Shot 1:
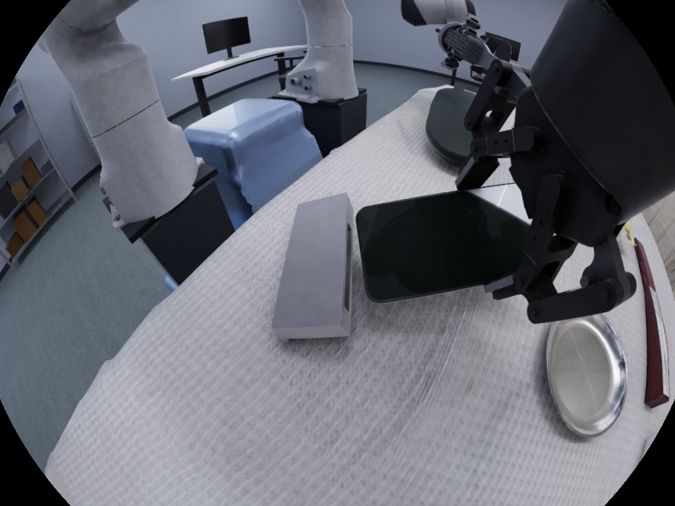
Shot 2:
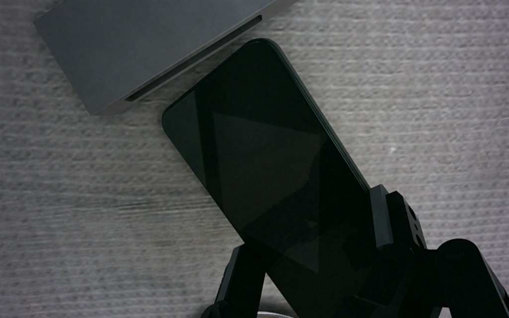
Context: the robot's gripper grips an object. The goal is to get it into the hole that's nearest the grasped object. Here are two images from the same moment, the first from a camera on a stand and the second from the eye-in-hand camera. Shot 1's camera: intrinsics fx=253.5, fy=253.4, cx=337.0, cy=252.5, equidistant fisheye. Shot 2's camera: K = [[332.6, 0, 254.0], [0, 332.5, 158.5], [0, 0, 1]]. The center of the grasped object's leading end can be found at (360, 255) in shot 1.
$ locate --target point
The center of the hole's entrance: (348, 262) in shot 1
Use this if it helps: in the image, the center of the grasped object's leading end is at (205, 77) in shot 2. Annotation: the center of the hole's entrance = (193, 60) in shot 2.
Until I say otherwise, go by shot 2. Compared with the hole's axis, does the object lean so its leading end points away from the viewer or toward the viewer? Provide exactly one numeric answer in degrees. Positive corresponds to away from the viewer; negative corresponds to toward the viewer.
-4.2

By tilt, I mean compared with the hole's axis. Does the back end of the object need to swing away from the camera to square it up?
No

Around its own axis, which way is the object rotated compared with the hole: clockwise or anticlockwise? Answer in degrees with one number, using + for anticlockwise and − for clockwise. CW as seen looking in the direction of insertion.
+22.4

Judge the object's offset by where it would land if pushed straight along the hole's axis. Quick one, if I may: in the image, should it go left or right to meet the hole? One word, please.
left

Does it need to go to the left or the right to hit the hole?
left

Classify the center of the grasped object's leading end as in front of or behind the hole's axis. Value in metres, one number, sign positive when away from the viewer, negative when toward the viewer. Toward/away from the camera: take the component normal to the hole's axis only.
-0.005

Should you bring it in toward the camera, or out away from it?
Out away from it
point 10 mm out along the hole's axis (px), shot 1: (361, 260)
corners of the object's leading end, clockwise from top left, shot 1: (354, 213), (355, 217), (367, 298), (366, 298)
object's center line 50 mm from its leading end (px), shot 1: (427, 243)
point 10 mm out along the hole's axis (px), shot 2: (203, 77)
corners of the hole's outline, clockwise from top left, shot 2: (122, 100), (261, 13), (262, 20), (132, 101)
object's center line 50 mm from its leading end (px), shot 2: (263, 161)
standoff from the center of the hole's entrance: 0.011 m
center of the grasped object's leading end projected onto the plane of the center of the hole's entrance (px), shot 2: (193, 56)
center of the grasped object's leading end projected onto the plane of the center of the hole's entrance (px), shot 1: (346, 257)

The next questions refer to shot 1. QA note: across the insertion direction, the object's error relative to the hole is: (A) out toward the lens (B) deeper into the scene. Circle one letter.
A

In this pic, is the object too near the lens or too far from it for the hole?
Too near
